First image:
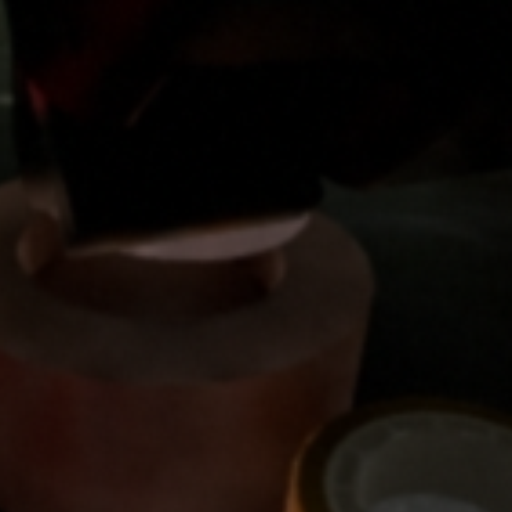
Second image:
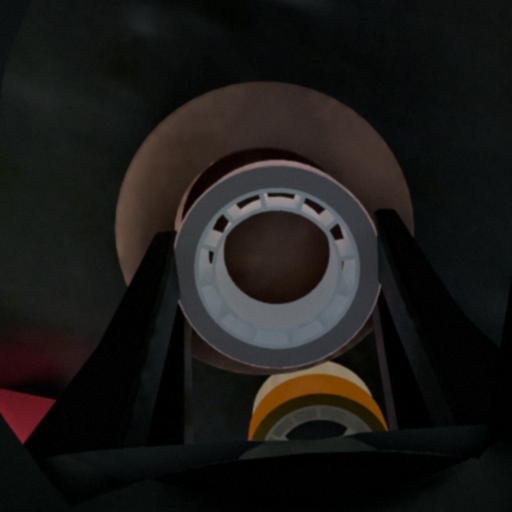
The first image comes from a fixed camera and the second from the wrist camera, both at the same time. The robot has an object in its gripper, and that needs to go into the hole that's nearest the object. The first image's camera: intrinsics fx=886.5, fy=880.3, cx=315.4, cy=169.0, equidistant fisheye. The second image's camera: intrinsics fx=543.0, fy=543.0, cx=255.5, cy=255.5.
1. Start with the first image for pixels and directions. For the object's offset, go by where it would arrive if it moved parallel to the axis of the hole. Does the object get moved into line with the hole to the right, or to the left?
left
